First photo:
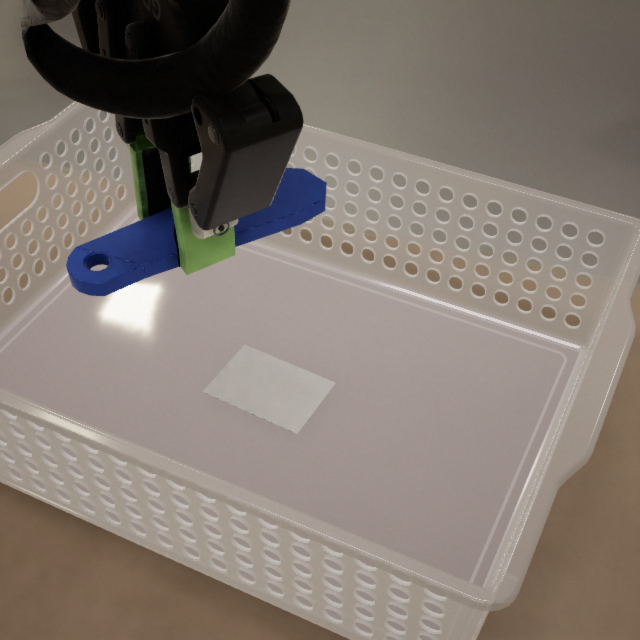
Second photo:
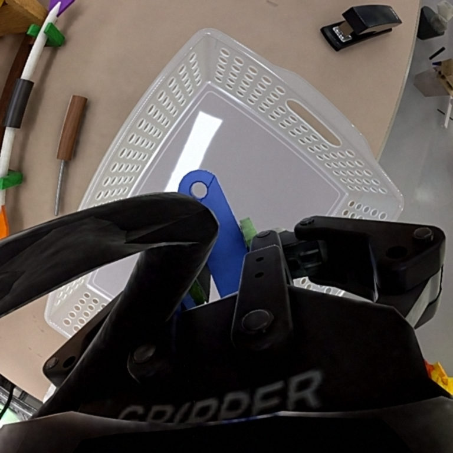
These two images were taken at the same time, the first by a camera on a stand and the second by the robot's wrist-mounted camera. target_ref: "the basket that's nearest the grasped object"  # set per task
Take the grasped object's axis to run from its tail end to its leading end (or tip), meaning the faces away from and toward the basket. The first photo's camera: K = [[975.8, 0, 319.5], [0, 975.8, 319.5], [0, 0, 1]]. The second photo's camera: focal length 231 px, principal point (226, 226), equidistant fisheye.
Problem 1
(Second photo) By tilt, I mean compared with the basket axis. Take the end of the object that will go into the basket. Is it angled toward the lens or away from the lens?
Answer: Away from the lens

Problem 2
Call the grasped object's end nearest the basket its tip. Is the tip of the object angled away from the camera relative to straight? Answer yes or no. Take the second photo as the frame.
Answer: yes

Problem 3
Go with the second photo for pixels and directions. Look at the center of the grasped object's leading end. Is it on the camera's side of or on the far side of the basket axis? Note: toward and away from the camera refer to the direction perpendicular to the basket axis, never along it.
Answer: camera's side

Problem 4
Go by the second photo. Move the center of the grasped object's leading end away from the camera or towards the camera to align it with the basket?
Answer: away

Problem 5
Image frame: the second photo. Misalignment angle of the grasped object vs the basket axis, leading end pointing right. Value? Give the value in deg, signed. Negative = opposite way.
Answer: +4

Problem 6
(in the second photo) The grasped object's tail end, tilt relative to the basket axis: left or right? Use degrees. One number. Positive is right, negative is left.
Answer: -4
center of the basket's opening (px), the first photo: (255, 266)
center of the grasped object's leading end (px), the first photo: (203, 237)
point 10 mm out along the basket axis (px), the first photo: (254, 247)
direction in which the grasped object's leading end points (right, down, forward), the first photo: [-0.01, 0.67, 0.74]
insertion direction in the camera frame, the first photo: [-0.02, 0.73, 0.68]
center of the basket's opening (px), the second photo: (211, 276)
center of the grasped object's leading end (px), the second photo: (225, 255)
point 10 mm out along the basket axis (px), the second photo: (212, 283)
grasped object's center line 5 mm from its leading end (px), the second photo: (225, 258)
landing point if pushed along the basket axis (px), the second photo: (224, 250)
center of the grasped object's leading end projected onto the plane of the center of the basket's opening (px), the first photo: (205, 257)
